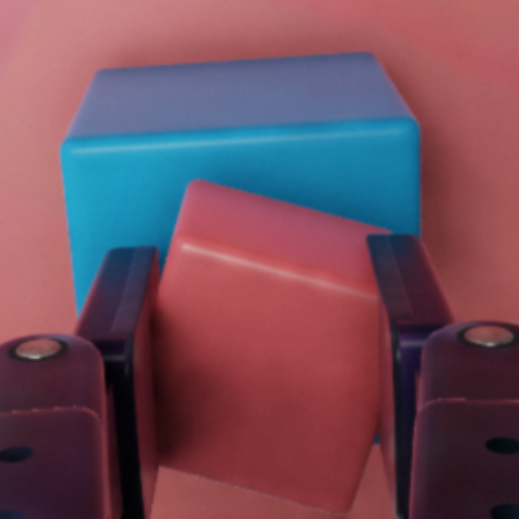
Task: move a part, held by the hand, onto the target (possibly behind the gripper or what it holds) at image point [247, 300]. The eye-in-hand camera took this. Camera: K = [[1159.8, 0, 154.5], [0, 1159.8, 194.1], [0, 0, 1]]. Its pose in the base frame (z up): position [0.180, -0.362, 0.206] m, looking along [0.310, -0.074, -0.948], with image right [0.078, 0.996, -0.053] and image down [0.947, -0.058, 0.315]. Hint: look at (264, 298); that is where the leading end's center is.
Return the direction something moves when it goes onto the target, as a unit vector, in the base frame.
[0.00, 0.00, -1.00]
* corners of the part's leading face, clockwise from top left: (190, 174), (396, 229), (336, 417), (139, 364)
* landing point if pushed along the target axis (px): (264, 291)
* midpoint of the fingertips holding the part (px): (265, 316)

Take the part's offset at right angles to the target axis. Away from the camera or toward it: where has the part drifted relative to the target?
Toward it

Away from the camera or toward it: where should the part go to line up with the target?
Away from it
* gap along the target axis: 3 mm
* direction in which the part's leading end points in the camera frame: [0.10, -0.25, 0.96]
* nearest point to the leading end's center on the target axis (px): (247, 307)

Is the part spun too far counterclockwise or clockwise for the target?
Clockwise

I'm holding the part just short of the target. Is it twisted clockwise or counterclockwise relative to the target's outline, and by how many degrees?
Clockwise, 18 degrees.

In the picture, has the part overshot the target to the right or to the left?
It has overshot to the right.

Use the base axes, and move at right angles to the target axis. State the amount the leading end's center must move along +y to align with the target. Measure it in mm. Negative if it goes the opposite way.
-3

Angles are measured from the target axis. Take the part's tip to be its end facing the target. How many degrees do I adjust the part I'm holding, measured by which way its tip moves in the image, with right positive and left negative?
-2°

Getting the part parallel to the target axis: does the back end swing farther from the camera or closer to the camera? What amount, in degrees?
farther, 4°

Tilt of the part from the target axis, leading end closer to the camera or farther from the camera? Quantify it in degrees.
farther, 4°

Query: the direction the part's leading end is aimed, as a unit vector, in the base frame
[0.07, 0.04, -1.00]
